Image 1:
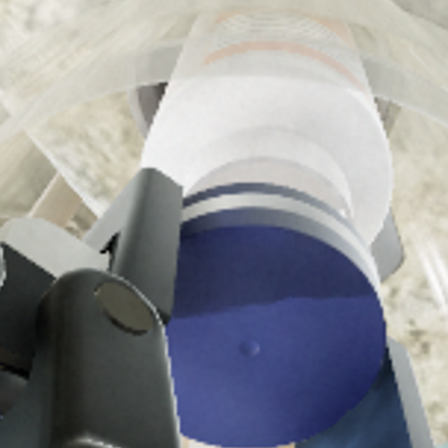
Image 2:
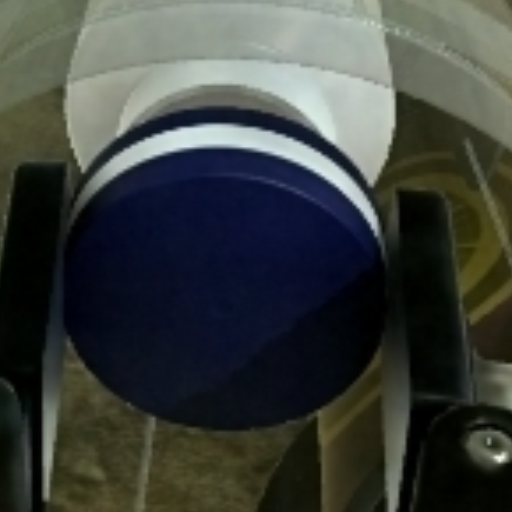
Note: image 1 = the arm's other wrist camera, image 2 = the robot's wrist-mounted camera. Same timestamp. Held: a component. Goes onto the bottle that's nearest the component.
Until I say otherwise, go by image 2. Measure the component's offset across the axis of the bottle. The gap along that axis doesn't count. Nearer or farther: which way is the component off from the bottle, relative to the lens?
Nearer
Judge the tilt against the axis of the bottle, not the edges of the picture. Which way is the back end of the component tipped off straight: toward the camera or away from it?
The back end is tipped away from the camera.
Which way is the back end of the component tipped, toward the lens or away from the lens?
Away from the lens
